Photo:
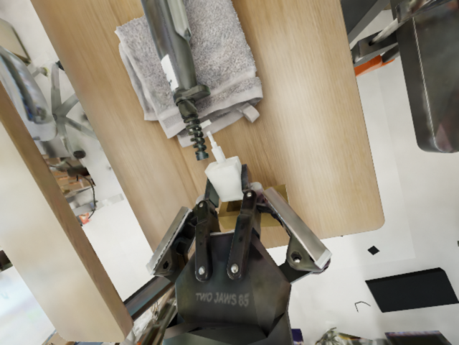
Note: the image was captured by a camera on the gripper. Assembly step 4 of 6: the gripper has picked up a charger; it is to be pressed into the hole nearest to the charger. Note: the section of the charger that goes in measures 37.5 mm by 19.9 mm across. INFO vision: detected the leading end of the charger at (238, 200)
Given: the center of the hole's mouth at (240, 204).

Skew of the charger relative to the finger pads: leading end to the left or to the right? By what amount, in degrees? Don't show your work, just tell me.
right, 1.5 deg
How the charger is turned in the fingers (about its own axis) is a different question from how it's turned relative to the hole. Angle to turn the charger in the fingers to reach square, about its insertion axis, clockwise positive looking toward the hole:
-7.0°
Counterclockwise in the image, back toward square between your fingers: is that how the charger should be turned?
Yes
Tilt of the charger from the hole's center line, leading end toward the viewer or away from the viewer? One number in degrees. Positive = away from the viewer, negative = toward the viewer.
-1.6
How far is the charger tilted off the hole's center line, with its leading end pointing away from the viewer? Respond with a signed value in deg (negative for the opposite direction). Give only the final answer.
-1.6
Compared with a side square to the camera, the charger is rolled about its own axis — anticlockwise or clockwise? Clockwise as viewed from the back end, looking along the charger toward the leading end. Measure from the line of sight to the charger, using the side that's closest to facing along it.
clockwise
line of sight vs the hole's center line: 47.0 deg
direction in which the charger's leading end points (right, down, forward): [0.38, 0.80, 0.47]
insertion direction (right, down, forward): [0.38, 0.78, 0.49]
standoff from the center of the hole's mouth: 9.8 mm
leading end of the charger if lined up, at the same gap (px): (238, 199)
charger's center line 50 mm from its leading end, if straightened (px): (223, 169)
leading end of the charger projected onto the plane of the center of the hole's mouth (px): (241, 205)
